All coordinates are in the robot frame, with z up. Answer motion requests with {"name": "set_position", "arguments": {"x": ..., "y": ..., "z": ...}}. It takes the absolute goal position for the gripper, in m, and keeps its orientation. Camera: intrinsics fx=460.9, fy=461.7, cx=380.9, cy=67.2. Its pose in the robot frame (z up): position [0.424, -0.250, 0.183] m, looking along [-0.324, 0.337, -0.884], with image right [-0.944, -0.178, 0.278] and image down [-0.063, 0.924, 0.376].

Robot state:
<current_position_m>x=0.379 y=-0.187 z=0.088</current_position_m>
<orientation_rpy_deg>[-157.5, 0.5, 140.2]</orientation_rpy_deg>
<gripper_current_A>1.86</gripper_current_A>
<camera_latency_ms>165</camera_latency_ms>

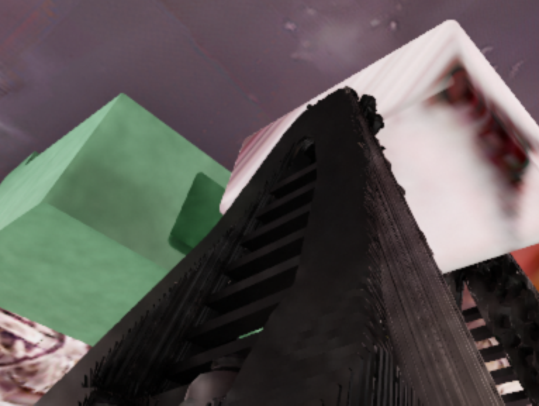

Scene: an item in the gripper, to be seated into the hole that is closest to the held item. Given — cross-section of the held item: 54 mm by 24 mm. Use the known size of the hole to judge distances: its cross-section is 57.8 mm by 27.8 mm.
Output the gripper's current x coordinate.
0.379
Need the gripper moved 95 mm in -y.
{"name": "set_position", "arguments": {"x": 0.379, "y": -0.282, "z": 0.088}}
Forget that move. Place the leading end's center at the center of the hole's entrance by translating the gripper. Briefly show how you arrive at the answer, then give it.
Now at x=0.379 y=-0.187 z=0.088
Move by x=0.011 y=0.030 z=-0.024
x: 0.379 + 0.011 = 0.390
y: -0.187 + 0.030 = -0.157
z: 0.088 - 0.024 = 0.064
Answer: {"name": "set_position", "arguments": {"x": 0.390, "y": -0.157, "z": 0.064}}
